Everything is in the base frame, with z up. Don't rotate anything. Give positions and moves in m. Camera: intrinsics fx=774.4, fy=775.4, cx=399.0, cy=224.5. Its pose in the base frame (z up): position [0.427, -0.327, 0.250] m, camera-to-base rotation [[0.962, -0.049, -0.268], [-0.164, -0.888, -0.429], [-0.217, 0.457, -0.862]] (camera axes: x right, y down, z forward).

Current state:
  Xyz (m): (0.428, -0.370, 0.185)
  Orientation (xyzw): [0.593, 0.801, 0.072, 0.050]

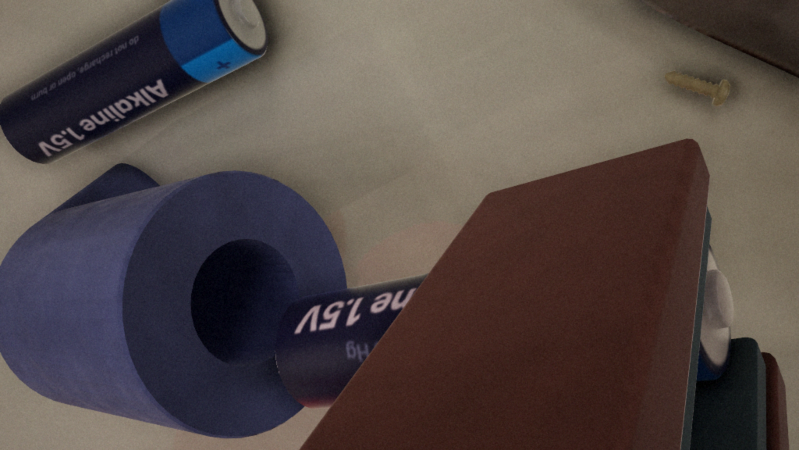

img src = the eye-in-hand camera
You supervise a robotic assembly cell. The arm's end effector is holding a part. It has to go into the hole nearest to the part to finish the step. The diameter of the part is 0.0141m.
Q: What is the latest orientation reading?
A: [0.593, 0.801, 0.072, 0.050]
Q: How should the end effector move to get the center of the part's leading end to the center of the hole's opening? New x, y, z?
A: (0.419, -0.365, 0.181)
